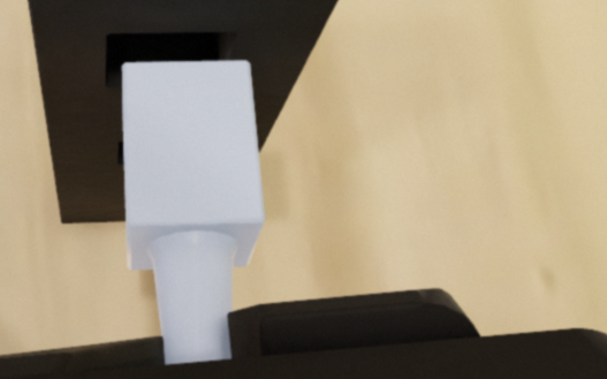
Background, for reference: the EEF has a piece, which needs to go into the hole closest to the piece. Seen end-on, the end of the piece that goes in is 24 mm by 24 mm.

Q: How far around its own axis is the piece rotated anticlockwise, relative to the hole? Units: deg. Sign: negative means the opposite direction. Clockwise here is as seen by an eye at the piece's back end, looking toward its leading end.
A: +2

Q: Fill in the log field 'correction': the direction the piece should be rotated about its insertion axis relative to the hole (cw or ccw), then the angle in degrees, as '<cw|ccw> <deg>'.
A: cw 2

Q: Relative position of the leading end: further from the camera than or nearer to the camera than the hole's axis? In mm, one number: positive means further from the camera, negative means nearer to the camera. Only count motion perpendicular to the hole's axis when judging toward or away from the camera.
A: -2

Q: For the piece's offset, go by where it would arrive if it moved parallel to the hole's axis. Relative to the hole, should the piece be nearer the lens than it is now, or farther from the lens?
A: Farther

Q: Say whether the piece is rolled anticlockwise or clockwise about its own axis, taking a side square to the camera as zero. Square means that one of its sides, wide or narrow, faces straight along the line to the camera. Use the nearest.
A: clockwise

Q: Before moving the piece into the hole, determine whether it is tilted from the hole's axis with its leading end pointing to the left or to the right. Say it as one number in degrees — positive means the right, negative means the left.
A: 0

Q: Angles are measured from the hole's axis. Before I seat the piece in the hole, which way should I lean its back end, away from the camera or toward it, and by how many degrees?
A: Away from the camera, by 7 degrees.

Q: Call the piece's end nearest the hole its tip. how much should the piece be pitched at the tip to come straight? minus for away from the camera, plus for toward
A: +7°
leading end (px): [182, 92]
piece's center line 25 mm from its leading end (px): [189, 208]
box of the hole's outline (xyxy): [105, 31, 237, 87]
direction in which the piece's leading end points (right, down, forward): [-0.05, -0.92, 0.39]
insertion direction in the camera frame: [-0.06, -0.96, 0.27]
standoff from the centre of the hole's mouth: 8 mm
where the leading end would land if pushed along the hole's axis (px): [180, 56]
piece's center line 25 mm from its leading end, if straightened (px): [190, 213]
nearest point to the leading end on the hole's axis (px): [169, 96]
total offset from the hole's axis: 3 mm
